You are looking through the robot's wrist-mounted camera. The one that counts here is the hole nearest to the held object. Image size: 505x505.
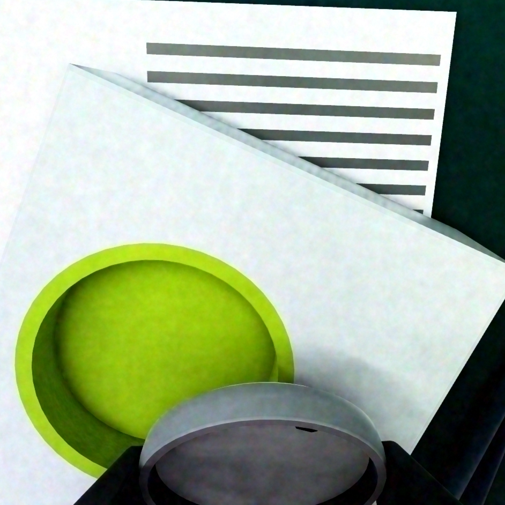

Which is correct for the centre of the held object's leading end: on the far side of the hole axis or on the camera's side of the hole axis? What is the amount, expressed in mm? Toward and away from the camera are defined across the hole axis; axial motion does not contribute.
5.7 mm to the far side
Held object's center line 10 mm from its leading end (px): (263, 493)
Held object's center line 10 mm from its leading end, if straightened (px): (263, 479)
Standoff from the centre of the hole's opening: 10.9 mm
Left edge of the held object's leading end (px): (149, 437)
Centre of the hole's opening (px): (156, 376)
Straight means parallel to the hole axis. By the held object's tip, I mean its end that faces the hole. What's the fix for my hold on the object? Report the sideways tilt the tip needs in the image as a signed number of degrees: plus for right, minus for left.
3.9°
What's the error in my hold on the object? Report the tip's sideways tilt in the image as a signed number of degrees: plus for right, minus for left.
-3.9°
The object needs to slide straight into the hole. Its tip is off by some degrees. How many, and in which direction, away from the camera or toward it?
22.8 degrees, toward the camera.
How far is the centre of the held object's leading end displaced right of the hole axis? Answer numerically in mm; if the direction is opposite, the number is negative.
24.6
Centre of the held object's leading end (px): (262, 443)
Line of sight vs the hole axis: 32.2°
